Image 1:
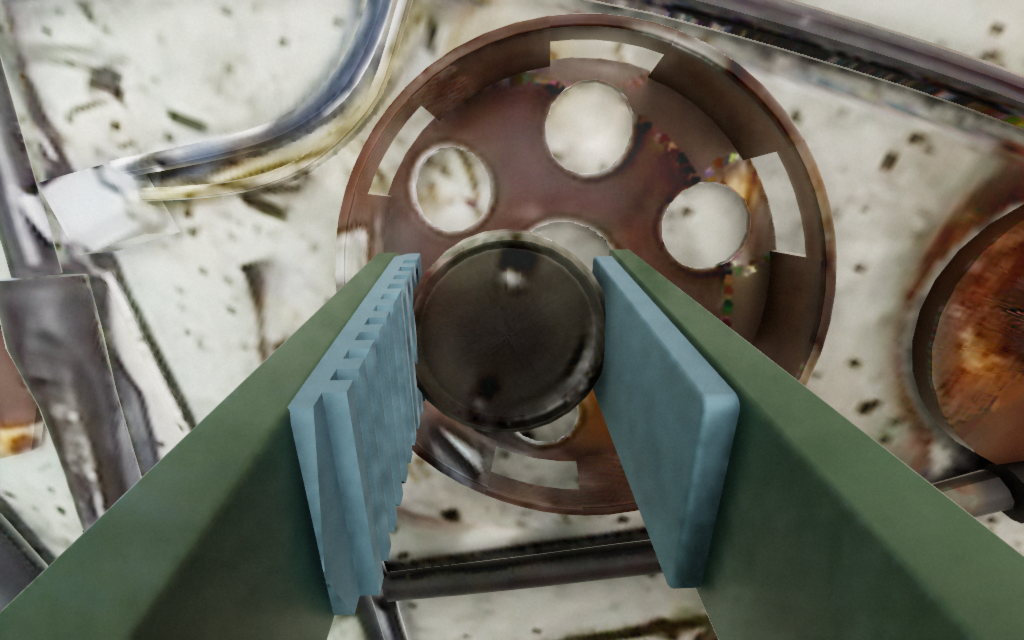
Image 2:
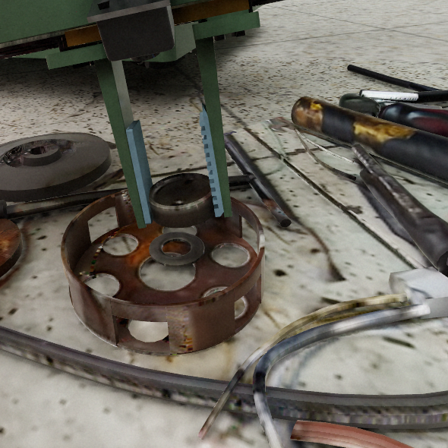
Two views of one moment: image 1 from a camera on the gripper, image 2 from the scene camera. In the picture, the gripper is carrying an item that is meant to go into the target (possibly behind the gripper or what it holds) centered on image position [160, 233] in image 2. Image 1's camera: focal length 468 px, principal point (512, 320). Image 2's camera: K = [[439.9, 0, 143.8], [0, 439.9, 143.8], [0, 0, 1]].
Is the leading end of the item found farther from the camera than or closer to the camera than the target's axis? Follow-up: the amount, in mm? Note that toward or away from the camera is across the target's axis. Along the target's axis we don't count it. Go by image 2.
2 mm farther

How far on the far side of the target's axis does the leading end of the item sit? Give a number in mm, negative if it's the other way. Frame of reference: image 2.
2

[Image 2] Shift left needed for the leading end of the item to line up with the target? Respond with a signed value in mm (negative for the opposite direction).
12

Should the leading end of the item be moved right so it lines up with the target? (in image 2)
no

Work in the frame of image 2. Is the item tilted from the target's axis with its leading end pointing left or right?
right
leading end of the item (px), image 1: (505, 321)
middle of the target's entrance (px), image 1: (573, 294)
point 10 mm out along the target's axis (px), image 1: (574, 304)
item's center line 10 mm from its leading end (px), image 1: (506, 337)
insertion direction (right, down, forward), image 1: [0.10, -0.23, 0.97]
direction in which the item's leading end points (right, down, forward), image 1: [-0.04, -0.25, 0.97]
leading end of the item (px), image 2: (185, 208)
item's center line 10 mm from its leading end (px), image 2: (181, 190)
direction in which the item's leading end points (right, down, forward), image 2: [0.21, 0.91, 0.35]
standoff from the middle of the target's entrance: 12 mm
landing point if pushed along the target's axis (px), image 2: (186, 230)
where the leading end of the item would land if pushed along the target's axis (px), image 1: (512, 307)
